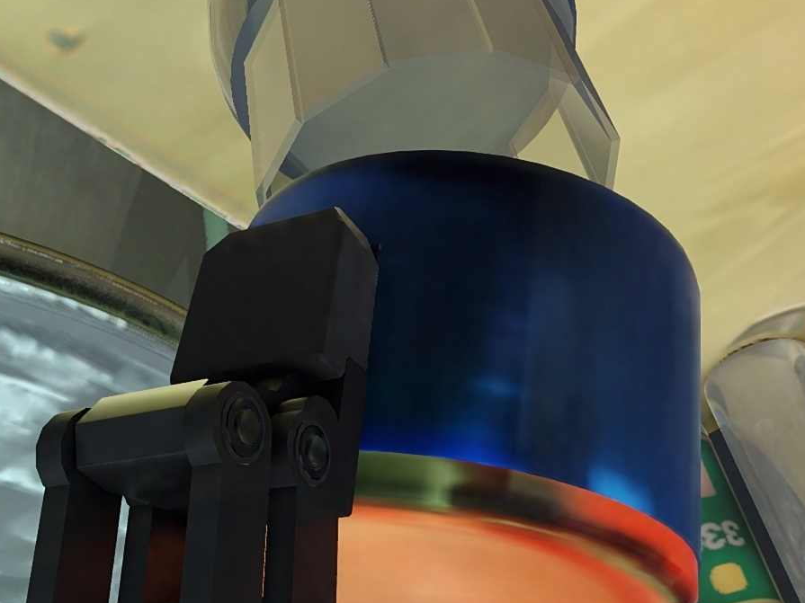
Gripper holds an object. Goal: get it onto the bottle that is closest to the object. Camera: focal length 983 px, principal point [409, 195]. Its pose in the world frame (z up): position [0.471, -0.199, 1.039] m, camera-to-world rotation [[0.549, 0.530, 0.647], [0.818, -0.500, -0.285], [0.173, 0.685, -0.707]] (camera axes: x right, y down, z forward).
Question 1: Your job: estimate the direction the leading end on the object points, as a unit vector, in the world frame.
[0.01, 0.35, -0.94]
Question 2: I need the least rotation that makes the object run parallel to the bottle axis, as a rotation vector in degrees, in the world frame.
[-21, 1, 0]
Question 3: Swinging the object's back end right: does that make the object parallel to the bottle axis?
yes
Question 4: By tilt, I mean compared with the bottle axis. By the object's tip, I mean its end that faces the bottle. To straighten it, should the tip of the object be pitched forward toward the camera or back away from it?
The tip should be pitched back away from the camera.
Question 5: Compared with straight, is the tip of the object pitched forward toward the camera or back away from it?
The tip is pitched forward toward the camera.
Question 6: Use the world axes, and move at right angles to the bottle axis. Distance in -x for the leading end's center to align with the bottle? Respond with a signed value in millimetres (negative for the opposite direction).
-0.2
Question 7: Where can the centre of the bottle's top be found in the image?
[442, 200]
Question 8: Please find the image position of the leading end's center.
[465, 287]
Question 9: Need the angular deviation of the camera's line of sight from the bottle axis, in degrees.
46
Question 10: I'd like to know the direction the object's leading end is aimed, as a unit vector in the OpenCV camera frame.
[0.14, -0.81, 0.57]
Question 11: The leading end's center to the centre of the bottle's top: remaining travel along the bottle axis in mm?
17.9 mm
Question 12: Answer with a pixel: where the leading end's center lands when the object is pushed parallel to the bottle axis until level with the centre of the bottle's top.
[440, 200]
